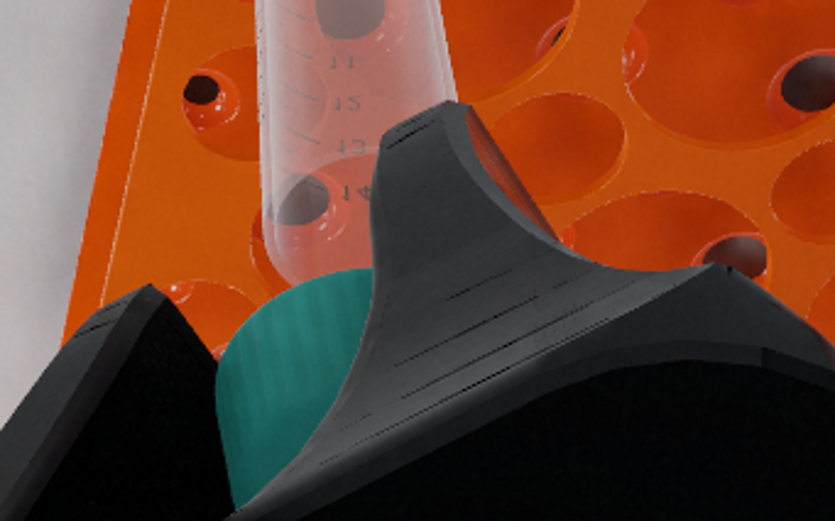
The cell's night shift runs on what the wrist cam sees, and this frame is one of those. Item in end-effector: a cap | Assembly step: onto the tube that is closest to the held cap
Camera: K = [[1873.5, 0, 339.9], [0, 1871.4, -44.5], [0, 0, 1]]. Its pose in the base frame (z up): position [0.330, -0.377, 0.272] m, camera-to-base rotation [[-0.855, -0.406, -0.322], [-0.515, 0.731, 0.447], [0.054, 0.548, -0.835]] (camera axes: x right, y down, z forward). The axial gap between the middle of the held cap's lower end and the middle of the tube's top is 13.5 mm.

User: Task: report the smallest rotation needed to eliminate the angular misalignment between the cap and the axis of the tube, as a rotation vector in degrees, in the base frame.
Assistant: [-4, 3, 0]

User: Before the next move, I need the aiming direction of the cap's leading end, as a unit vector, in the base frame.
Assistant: [0.05, 0.07, -1.00]

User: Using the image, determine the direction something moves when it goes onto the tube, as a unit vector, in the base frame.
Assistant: [0.00, 0.00, -1.00]

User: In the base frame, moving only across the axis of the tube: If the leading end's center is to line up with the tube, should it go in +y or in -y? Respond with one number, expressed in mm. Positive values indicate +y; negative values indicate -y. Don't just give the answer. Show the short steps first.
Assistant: Move right ≈ 1.8 mm, along [-0.81, -0.58, 0.00]
Move away from the camera ≈ -2.0 mm, along [-0.58, 0.81, 0.00]
y: 1.8 × -0.58 + -2.0 × 0.81 = -2.7 mm
Final answer: -2.7

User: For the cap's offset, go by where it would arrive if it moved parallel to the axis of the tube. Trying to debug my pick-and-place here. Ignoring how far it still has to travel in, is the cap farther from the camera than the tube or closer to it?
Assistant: Farther

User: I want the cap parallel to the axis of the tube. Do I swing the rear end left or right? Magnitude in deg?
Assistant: Left, 5°

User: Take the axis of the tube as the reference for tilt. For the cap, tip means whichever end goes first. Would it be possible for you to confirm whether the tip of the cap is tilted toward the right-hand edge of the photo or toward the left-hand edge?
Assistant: It is tilted toward the left-hand edge.

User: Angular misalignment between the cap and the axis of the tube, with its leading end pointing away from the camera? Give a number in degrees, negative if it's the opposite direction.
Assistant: 2
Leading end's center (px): [360, 377]
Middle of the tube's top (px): [371, 230]
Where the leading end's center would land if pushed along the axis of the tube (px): [349, 250]
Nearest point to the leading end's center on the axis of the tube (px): [383, 356]
